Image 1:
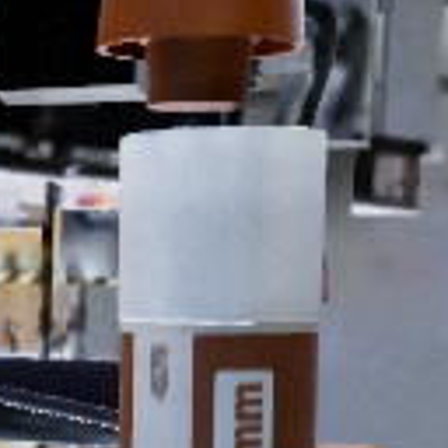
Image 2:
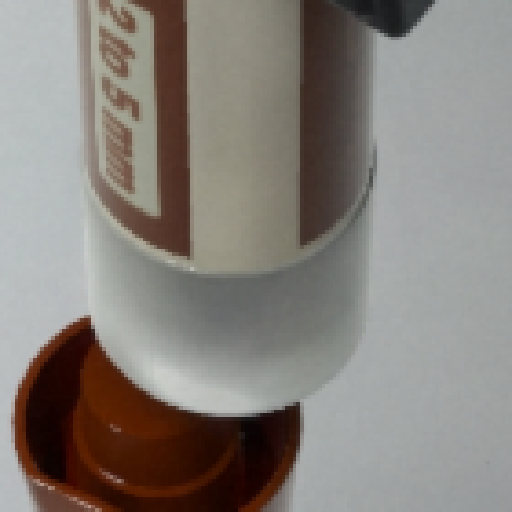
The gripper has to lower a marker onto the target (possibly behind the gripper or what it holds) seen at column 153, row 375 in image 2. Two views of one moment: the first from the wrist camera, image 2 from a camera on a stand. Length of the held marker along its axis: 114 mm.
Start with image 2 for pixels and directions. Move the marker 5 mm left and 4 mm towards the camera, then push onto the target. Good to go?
Yes. It's already straight, so go ahead.
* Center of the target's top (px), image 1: [197, 106]
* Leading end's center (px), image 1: [222, 134]
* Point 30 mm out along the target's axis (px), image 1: [184, 431]
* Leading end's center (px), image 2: [228, 298]
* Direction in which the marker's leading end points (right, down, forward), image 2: [0.13, 0.62, 0.77]
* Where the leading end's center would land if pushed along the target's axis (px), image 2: [229, 323]
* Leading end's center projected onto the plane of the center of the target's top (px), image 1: [223, 100]
